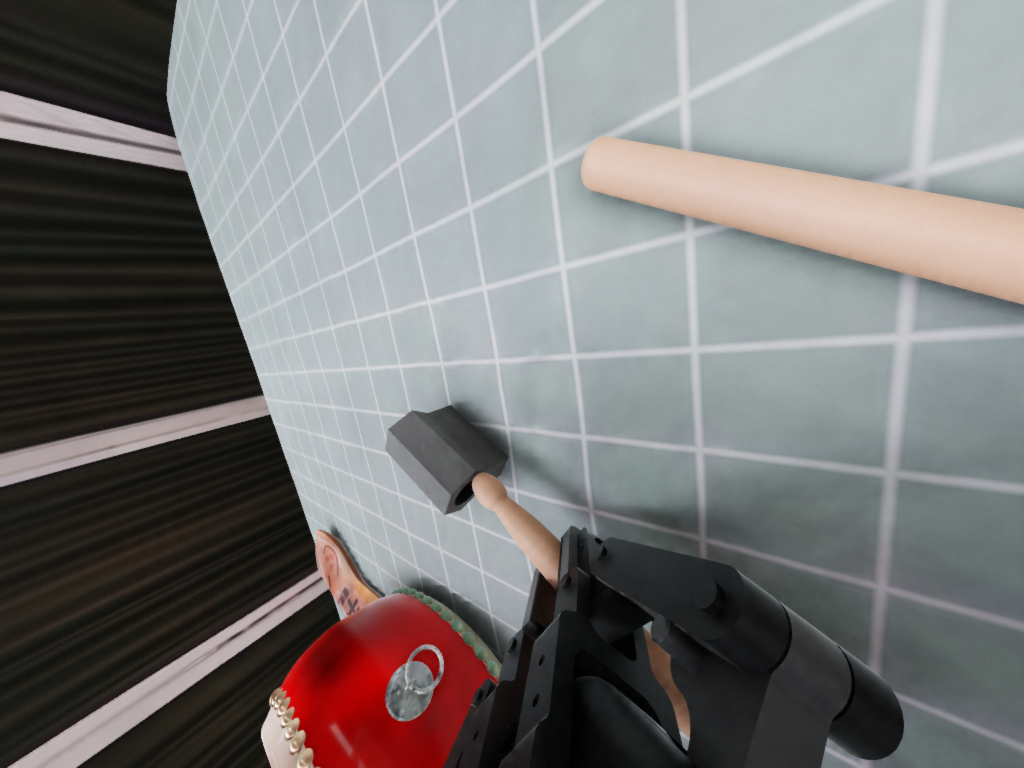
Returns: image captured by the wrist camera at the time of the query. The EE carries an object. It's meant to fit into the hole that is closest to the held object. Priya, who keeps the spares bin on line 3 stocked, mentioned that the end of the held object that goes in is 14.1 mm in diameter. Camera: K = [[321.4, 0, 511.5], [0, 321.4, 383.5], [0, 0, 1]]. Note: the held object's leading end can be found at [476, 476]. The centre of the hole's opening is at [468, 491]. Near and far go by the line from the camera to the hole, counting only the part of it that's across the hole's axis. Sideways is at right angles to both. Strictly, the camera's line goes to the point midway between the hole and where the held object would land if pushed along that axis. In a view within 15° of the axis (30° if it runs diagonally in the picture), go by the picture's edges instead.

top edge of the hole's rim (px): [480, 478]
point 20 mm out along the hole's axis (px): [495, 518]
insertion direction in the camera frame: [-0.73, -0.54, 0.42]
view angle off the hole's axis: 71°
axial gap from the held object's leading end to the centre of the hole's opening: 1.1 mm
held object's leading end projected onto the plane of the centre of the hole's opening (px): [474, 475]
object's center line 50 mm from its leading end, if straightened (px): [554, 551]

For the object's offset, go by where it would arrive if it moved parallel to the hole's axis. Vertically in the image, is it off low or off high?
High

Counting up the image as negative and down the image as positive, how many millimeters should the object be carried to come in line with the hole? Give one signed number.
+8.0 mm

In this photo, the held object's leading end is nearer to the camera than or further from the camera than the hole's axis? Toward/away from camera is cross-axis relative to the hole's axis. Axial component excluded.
nearer

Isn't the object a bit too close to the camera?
Yes

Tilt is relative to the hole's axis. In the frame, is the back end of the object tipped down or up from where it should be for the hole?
down

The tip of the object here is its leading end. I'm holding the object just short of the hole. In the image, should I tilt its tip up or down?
Down
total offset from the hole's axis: 12.3 mm
